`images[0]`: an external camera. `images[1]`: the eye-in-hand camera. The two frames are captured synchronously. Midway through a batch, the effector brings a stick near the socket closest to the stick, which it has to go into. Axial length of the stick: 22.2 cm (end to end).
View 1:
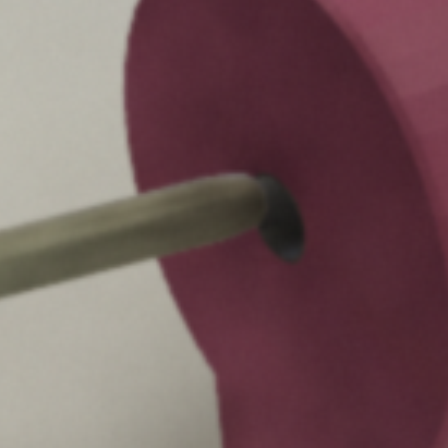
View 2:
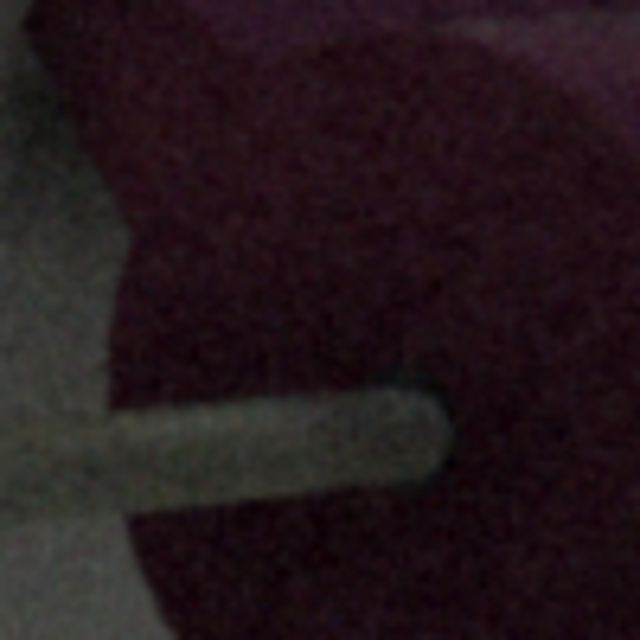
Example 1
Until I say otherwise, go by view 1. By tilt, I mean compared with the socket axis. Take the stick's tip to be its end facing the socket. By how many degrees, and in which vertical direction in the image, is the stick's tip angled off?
4° down

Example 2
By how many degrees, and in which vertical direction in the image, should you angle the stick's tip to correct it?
4° up

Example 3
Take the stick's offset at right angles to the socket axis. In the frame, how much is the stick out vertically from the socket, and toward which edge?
2 mm, toward the top edge

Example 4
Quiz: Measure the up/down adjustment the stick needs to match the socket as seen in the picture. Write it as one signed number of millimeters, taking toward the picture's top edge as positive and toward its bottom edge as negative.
-2 mm

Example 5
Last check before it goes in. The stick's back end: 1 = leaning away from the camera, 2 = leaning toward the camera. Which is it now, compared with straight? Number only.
1
